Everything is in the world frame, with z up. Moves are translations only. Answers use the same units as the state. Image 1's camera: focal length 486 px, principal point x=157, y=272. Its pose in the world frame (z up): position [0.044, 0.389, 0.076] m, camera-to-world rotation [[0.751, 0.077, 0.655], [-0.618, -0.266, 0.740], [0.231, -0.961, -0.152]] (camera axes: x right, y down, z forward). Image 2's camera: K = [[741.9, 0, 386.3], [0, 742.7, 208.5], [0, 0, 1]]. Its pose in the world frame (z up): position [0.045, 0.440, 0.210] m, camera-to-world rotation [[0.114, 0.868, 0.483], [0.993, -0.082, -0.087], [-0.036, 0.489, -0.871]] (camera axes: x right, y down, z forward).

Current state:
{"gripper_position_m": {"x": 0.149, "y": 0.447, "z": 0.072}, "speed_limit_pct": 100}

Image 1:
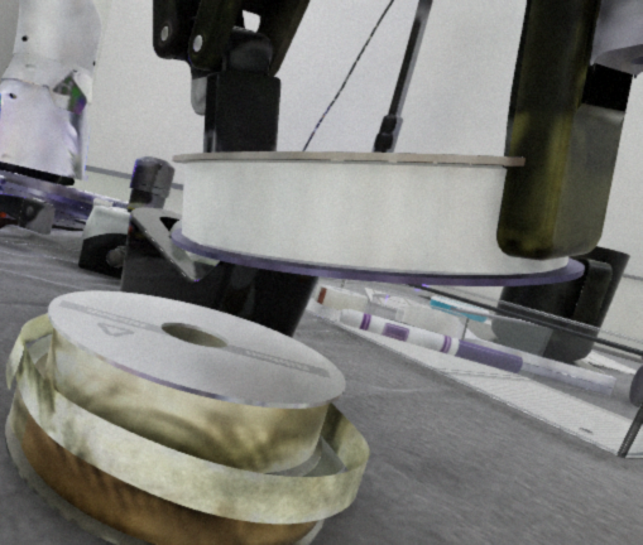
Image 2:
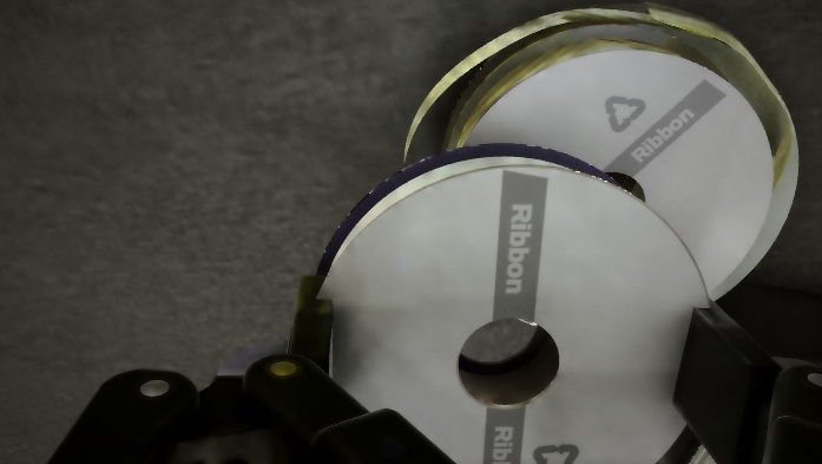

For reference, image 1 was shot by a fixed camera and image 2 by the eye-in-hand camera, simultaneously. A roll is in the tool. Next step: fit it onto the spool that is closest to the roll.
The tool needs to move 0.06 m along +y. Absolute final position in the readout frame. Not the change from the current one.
{"x": 0.149, "y": 0.507, "z": 0.072}
